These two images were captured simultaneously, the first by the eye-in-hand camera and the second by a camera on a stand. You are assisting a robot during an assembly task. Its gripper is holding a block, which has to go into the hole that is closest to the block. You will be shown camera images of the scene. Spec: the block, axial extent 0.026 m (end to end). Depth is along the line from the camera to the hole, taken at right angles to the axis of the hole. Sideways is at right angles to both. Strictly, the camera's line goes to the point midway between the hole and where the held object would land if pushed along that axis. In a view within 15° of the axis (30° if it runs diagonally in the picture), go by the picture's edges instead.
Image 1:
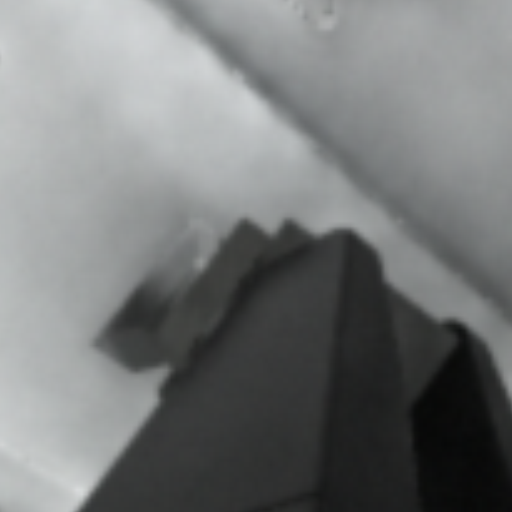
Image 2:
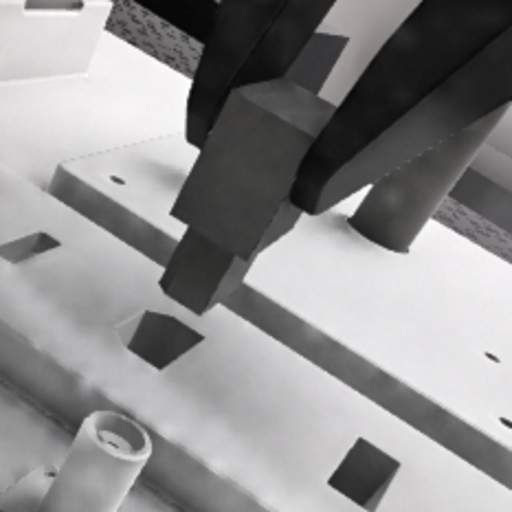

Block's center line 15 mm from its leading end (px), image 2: (251, 189)
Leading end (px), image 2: (197, 286)
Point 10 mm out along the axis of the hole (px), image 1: (207, 338)
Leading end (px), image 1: (222, 299)
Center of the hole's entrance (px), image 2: (158, 335)

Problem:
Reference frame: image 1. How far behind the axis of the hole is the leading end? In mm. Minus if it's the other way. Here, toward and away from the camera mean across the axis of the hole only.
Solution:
-3
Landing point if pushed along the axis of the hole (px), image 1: (182, 261)
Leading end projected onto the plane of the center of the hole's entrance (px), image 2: (160, 352)
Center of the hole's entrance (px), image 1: (174, 304)
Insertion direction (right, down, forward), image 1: [-0.49, -0.15, 0.86]

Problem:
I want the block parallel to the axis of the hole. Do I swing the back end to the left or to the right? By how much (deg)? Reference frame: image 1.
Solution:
Left, 1 degree
